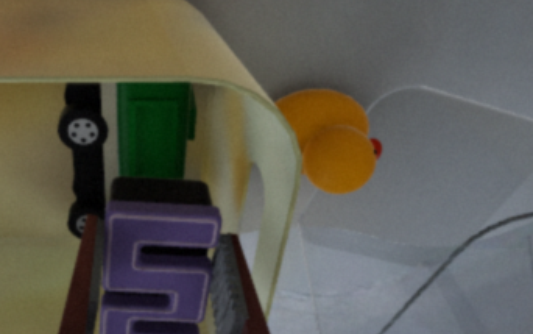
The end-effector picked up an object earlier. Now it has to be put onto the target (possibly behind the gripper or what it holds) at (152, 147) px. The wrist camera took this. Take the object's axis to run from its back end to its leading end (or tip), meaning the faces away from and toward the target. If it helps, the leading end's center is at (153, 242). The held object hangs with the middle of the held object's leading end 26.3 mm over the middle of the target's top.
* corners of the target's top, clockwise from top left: (128, 99), (179, 99), (173, 190), (128, 190)
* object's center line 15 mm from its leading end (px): (154, 265)
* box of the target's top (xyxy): [128, 99, 179, 190]
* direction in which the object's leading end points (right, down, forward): [-0.02, -0.52, 0.85]
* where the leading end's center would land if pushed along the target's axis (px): (151, 201)
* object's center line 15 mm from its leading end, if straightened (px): (154, 269)
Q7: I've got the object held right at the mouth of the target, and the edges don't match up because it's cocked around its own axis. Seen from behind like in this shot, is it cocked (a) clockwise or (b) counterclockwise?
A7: a
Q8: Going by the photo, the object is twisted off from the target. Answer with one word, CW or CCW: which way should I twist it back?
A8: CCW
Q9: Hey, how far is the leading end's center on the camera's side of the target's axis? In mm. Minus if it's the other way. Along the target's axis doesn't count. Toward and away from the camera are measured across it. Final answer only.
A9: -29.1
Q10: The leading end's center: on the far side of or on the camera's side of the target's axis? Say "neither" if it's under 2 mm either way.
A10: far side
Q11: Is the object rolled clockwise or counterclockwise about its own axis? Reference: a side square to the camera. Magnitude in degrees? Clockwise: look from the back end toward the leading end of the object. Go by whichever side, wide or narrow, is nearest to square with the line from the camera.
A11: 8 degrees clockwise
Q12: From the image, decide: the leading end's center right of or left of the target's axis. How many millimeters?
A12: 1.7 mm left
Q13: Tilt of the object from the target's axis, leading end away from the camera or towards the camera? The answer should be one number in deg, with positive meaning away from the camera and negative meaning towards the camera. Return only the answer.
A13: 7
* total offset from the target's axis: 29.1 mm
